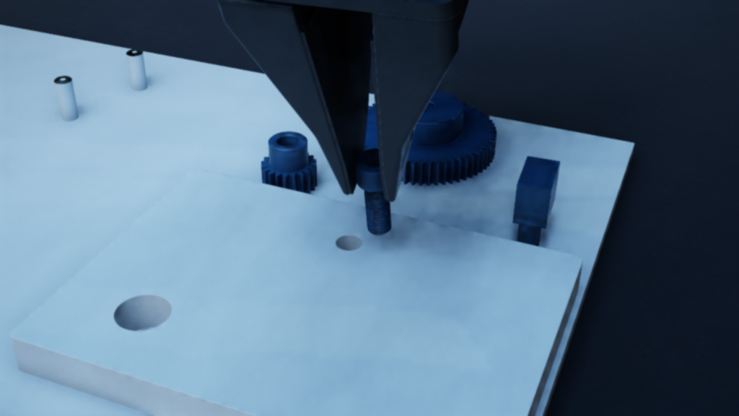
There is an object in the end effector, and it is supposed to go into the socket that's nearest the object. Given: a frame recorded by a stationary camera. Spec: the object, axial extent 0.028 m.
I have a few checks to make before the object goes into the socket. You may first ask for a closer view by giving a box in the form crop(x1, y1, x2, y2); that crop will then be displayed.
crop(300, 140, 490, 330)
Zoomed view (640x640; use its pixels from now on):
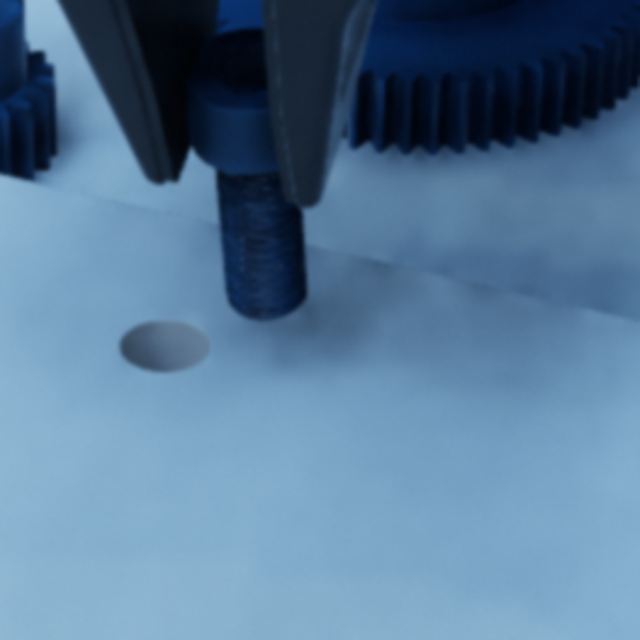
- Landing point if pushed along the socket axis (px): x=265, y=374

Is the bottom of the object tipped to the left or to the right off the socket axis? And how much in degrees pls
4° right

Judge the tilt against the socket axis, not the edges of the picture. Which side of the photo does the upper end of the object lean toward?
The left.
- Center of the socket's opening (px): x=165, y=344

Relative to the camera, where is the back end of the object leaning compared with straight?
Toward the camera

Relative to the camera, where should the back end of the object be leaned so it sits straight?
Away from the camera
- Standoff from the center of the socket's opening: 9.9 mm
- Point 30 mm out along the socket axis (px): x=163, y=88

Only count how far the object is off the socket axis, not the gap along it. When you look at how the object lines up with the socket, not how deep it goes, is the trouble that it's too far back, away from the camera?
No

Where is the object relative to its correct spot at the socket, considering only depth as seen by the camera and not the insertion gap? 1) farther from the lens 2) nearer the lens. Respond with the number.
2
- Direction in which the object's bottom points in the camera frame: [0.06, 0.75, 0.66]
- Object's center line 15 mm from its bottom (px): x=258, y=175
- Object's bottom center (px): x=266, y=292
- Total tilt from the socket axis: 9°
